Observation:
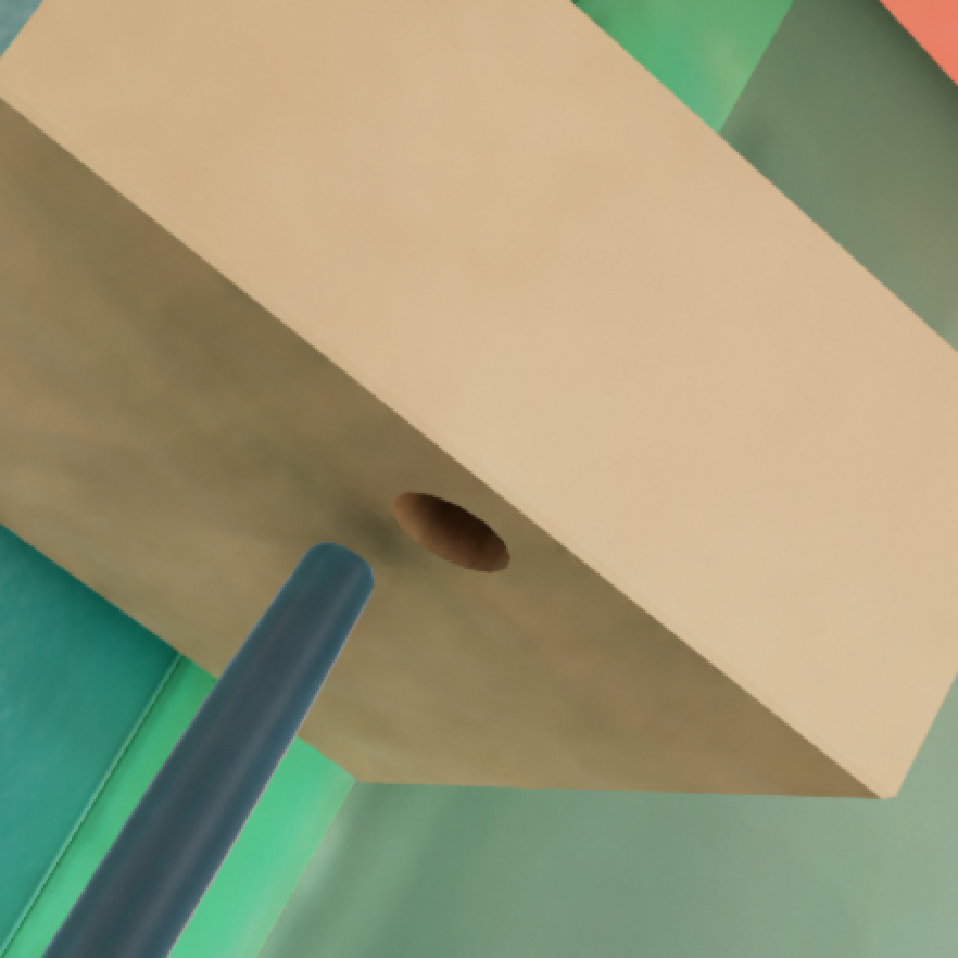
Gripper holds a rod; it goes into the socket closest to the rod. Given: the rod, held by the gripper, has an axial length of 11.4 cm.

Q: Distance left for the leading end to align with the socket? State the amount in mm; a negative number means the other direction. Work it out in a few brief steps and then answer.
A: Leading end at [348, 556], socket at [449, 533]
Gap along the axis ≈ 3.2 mm
Pushed straight in, it lands at [371, 518]
Its miss has a component of 74.2 px left
Scale that way ≈ 15.24 px/mm
Offset = 74.2 / 15.24 = 4.9 mm
=> -4.9
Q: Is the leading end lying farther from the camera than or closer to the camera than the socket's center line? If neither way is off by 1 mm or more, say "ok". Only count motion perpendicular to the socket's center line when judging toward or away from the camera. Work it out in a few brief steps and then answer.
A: Leading end at [348, 556], socket at [449, 533]
Gap along the axis ≈ 3.2 mm
Pushed straight in, it lands at [371, 518]
Its miss has a component of 25.7 px farther from the camera
Scale that way ≈ 6.12 px/mm
Offset = 25.7 / 6.12 = 4.2 mm
=> farther
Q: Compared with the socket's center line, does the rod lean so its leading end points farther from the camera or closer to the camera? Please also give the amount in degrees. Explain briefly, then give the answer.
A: If it were straight, the rod would be seen about 69° from end-on
It's seen about 69° from end-on
Its rear end leans 69 - 69 = 0°
=> 0 deg
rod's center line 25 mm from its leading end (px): [156, 874]
